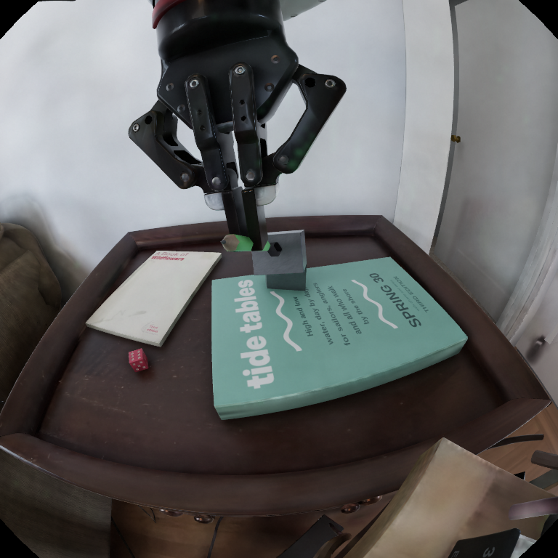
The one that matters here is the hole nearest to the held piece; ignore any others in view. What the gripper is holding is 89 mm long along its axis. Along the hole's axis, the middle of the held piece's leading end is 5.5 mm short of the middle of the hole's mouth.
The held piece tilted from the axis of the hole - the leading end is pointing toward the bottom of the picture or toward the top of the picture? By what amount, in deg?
7.4° down

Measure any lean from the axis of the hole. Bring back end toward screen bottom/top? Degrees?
Toward screen bottom, 7.4°

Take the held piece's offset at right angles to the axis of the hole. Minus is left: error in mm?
-6.4 mm

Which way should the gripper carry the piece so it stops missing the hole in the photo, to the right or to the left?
It should carry it to the right.

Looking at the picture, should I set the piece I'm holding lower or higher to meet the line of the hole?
lower

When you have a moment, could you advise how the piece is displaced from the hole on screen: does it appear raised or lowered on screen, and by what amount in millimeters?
Raised, 3.4 mm
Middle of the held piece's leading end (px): (265, 245)
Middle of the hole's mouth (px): (274, 249)
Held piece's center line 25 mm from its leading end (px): (257, 245)
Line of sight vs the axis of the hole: 12.3°
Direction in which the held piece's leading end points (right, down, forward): [0.16, -0.11, 0.98]
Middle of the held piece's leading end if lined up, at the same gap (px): (273, 250)
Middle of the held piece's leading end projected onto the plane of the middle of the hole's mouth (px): (266, 245)
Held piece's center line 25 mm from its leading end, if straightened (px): (257, 249)
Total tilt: 7.4°
